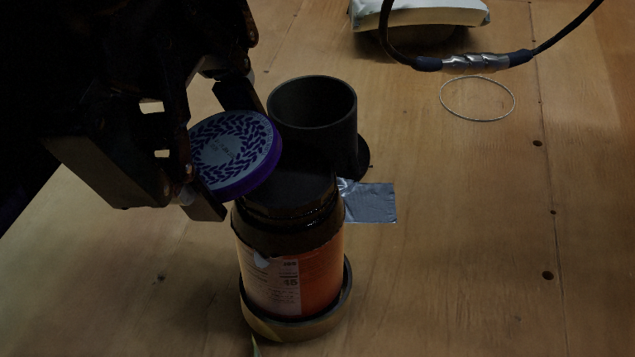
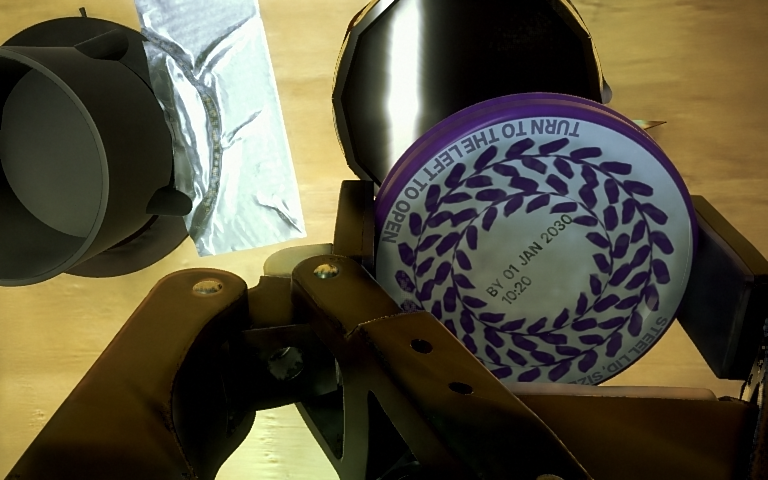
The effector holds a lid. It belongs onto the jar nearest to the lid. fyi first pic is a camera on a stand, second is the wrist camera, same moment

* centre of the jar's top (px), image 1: (285, 172)
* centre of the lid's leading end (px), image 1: (226, 159)
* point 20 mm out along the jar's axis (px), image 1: (282, 146)
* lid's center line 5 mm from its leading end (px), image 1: (223, 153)
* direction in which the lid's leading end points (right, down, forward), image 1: [0.27, 0.65, 0.71]
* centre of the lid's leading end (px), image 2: (525, 249)
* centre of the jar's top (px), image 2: (465, 103)
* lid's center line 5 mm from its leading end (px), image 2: (529, 260)
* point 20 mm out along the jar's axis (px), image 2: (465, 105)
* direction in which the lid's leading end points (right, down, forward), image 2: [0.00, -0.42, 0.91]
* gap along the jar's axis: 15.8 mm
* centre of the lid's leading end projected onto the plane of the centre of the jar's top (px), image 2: (519, 235)
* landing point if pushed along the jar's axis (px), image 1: (230, 179)

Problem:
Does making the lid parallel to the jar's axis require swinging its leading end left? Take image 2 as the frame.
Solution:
no

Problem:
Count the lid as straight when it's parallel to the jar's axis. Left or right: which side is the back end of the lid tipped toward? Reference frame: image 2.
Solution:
Right

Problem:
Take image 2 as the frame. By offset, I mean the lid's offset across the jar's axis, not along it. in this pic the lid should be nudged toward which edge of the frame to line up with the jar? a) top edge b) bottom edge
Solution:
a

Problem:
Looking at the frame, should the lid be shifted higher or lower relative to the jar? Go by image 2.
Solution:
Higher

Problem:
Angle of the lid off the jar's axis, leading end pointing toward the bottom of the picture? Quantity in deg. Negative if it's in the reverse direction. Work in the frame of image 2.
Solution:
-14

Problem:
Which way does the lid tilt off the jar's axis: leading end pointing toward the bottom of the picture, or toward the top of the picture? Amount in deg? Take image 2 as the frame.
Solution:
14° up

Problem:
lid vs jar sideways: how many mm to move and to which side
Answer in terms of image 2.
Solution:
12.9 mm, left

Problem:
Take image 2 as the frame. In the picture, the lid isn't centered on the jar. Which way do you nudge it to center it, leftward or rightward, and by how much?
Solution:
Leftward, 12.9 mm
